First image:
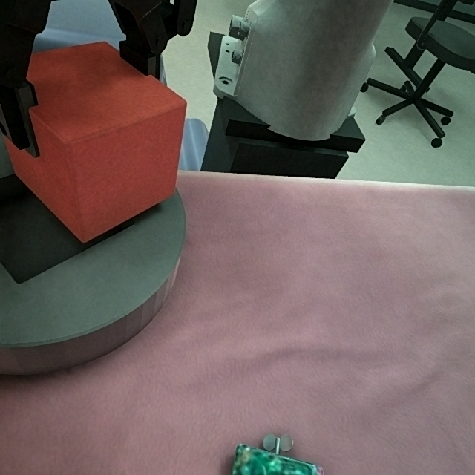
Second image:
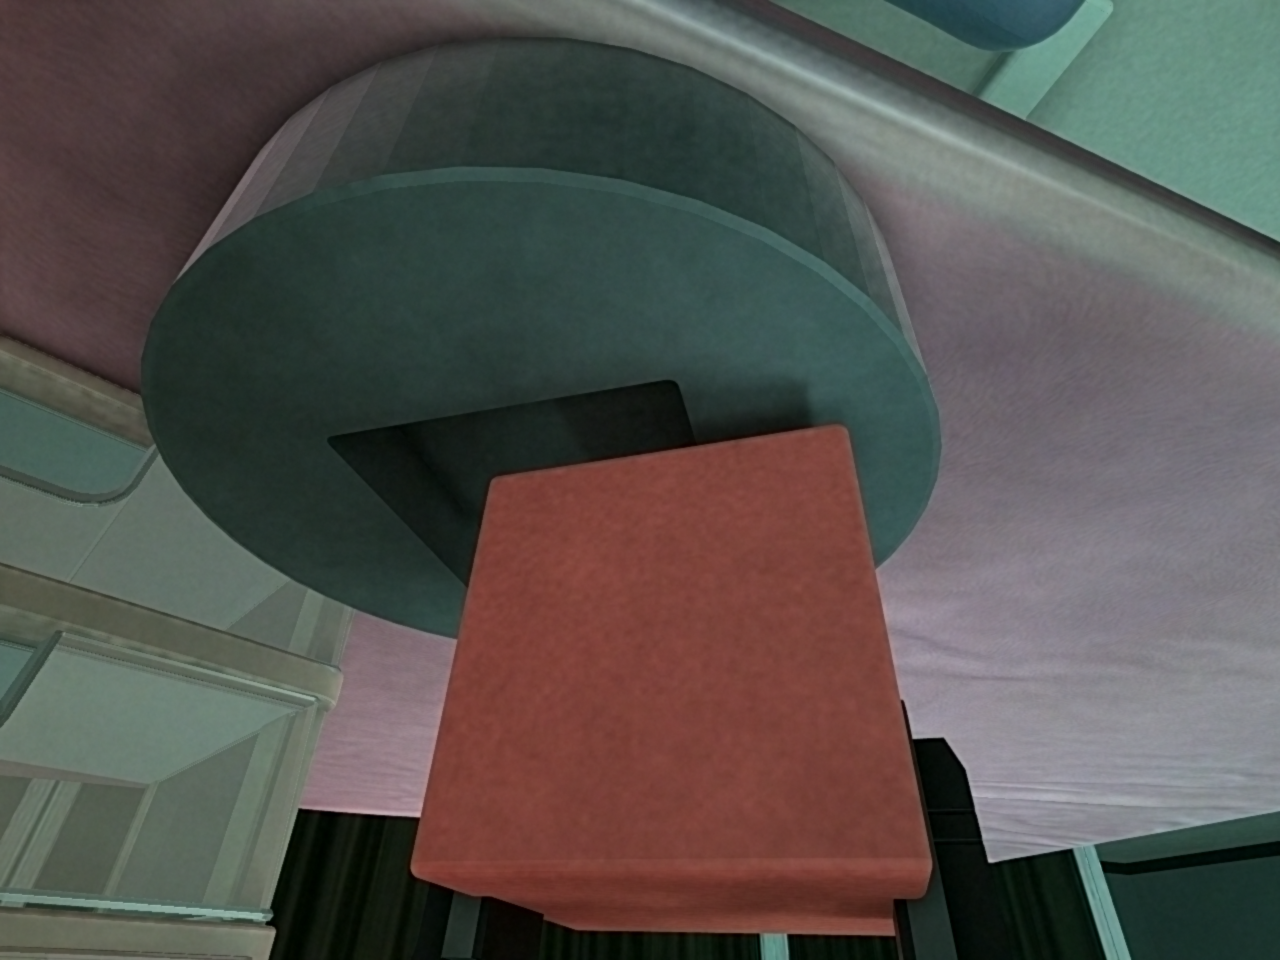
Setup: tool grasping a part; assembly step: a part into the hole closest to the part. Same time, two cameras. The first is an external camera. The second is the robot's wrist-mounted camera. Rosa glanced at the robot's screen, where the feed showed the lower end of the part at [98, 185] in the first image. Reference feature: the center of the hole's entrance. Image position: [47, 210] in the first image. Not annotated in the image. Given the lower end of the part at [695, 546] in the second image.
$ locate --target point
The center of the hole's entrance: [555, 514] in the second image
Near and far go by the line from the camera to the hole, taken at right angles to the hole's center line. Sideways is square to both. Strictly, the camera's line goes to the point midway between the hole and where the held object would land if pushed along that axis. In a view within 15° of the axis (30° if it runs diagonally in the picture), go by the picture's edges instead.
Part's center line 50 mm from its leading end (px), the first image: [92, 117]
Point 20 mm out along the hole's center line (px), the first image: [42, 187]
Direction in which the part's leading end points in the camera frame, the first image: [-0.23, 0.62, 0.75]
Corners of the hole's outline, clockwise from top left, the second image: [320, 437], [676, 377], [736, 574], [479, 600]
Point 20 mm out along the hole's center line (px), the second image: [547, 590]
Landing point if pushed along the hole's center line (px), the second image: [694, 510]
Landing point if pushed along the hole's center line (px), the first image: [99, 195]
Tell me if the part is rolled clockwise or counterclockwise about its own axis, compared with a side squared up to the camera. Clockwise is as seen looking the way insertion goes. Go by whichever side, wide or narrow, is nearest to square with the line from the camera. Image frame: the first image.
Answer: Counterclockwise
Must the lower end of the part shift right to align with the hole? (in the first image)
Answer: No
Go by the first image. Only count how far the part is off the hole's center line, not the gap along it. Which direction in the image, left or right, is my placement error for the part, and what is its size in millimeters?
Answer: Right, 31 mm
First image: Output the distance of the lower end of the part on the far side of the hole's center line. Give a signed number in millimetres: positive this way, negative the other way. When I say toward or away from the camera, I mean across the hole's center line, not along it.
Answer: 10
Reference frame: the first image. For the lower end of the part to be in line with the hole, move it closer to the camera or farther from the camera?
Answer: Closer
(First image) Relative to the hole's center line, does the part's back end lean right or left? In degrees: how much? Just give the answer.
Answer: Left, 1.3°
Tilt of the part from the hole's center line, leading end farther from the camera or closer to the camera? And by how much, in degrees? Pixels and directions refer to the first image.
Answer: Closer, 1.3°
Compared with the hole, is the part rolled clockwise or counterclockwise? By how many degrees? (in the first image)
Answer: Counterclockwise, 1.4°
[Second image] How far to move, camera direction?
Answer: 4 mm away from the camera.
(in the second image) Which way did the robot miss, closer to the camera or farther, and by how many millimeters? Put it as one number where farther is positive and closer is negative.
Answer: -4 mm
